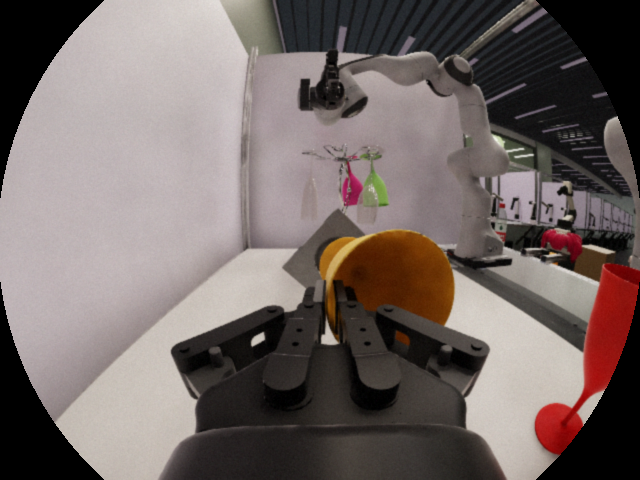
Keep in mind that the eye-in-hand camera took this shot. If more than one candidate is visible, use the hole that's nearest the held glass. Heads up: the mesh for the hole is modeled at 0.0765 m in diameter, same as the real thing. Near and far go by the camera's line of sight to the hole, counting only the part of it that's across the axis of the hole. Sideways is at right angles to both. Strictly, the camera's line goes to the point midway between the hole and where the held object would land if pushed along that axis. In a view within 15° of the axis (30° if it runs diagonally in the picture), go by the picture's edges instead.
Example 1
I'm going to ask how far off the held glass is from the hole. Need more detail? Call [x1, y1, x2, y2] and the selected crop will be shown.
[220, 160, 470, 410]
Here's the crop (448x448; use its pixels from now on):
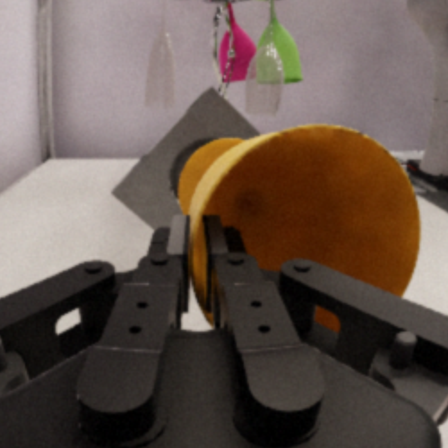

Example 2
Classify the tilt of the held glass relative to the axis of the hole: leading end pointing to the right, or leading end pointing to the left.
Left

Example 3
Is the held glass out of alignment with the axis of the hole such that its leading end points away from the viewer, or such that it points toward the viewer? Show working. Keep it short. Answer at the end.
If it were straight, the held glass would be seen about 20° from end-on
It's seen about 12° from end-on
Its tail end leans 20 - 12 = 8° toward the viewer, so its leading end points away from the viewer
=> Away

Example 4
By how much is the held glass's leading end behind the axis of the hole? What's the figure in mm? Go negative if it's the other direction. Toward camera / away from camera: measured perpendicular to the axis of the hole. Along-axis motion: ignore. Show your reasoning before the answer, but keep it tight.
Leading end at [230, 190], hole at [210, 178]
Gap along the axis ≈ 81.3 mm
Pushed straight in, it lands at [216, 163]
Its miss has a component of 11.3 px toward the viewer
Scale that way ≈ 1.03 px/mm
Offset = 11.3 / 1.03 = 11.0 mm
=> -11.0
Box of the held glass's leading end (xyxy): [178, 138, 280, 240]
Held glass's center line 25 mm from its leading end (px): [236, 195]
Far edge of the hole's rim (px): [226, 213]
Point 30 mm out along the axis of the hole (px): [214, 188]
